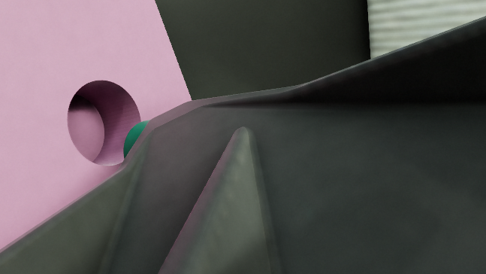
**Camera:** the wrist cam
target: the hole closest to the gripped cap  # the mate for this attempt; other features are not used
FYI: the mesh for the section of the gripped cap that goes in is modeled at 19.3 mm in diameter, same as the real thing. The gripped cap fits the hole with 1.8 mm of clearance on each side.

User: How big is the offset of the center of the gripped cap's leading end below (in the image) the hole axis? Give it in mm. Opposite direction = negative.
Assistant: 9.5
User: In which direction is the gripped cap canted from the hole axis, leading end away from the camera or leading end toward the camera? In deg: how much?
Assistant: 5.8° away
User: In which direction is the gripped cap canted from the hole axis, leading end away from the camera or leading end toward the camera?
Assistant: Away
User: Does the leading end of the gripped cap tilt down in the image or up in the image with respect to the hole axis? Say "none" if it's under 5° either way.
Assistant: none
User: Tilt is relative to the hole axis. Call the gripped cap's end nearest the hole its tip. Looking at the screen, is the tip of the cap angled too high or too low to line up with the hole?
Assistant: Too high
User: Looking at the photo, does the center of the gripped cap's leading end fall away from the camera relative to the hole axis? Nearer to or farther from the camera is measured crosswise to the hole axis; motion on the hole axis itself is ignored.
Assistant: Yes
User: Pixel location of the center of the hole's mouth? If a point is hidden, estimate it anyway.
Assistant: (107, 122)
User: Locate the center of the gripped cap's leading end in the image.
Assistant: (148, 150)
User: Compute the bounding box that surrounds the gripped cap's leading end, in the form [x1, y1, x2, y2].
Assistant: [122, 120, 172, 181]
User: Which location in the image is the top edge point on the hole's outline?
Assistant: (99, 79)
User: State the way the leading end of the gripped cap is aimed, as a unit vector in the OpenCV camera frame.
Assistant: [-0.72, 0.07, 0.69]
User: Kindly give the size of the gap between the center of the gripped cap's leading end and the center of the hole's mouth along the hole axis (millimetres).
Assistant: 2.4
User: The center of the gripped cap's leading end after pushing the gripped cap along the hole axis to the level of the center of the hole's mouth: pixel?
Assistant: (143, 151)
